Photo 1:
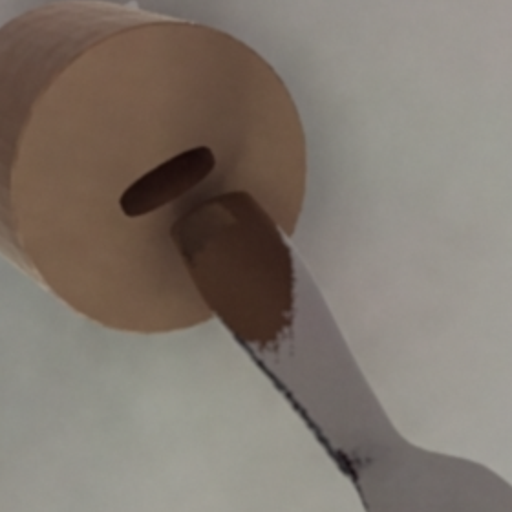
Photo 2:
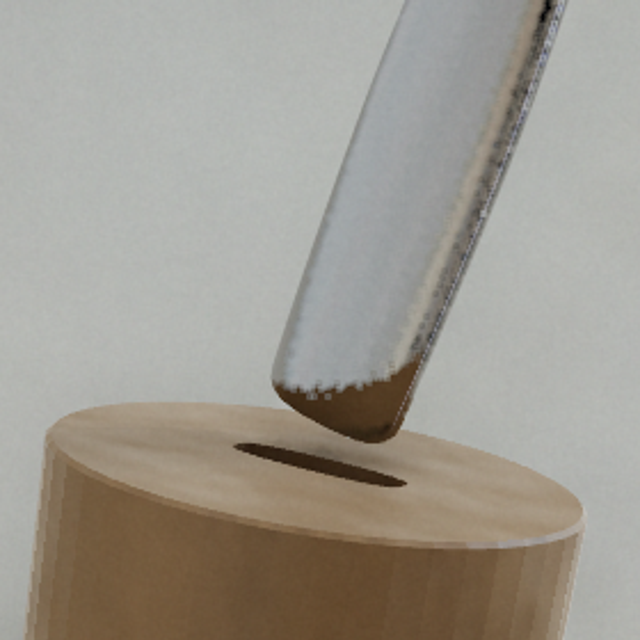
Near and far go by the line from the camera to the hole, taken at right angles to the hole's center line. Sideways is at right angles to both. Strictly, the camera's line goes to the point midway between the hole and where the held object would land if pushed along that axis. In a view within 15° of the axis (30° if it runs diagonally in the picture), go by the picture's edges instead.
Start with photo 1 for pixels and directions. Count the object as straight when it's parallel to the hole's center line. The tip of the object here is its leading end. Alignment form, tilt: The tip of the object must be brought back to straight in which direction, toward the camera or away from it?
The tip must be brought back 9° toward the camera.
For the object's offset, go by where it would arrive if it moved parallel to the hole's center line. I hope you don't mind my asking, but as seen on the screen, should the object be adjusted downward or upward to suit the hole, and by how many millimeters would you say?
Upward, 2.0 mm
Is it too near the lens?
No
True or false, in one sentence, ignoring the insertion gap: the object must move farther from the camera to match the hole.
False, it must not move farther from the camera.
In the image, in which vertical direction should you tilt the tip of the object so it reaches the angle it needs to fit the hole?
Down
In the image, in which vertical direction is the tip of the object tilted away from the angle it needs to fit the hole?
Up
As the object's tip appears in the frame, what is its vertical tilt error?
Tip tilted up
